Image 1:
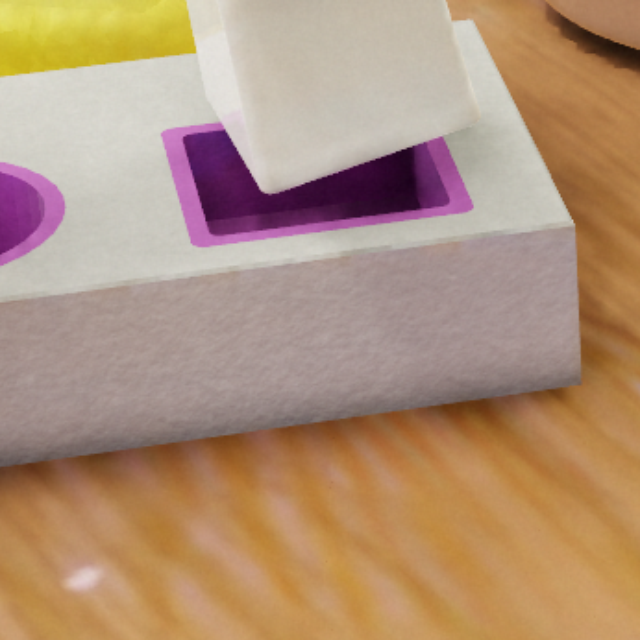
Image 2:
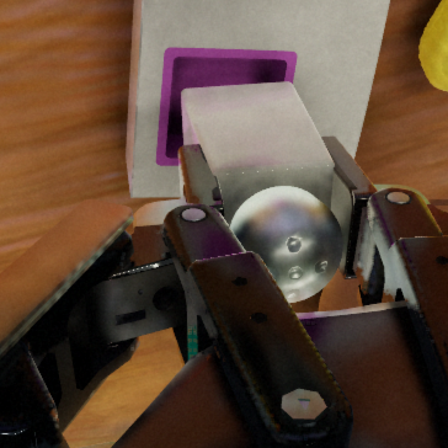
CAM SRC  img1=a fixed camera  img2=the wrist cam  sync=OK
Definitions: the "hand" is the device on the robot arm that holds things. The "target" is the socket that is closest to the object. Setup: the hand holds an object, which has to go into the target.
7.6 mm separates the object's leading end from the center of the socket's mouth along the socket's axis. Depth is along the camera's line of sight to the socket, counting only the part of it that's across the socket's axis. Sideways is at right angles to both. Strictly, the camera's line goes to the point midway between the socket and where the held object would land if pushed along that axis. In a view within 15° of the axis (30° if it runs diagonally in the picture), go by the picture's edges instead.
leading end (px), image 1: (342, 110)
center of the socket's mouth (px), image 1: (313, 169)
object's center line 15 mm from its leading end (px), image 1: (320, 25)
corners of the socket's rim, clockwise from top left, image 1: (180, 135), (409, 106), (452, 205), (210, 237)
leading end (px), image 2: (238, 137)
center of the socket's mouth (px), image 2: (225, 110)
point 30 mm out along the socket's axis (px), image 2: (245, 160)
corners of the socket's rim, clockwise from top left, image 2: (173, 56), (287, 59), (270, 158), (165, 158)
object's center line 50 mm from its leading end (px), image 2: (269, 210)
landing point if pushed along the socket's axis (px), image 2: (233, 125)
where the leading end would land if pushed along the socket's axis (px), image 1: (345, 155)
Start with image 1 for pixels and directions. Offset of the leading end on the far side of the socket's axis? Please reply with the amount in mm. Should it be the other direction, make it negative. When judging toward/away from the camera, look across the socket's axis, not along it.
4.0
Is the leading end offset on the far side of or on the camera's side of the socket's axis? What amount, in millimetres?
far side, 4.0 mm
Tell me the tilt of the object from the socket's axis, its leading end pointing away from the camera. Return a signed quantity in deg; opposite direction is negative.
5
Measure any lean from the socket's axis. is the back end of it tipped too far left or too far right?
left
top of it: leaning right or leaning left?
left
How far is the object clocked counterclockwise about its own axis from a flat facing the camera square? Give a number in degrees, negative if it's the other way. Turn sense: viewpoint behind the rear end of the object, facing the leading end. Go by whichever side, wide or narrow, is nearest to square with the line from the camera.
10
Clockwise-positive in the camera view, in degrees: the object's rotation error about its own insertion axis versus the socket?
-7°
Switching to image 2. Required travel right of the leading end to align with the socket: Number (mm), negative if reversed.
-0.5
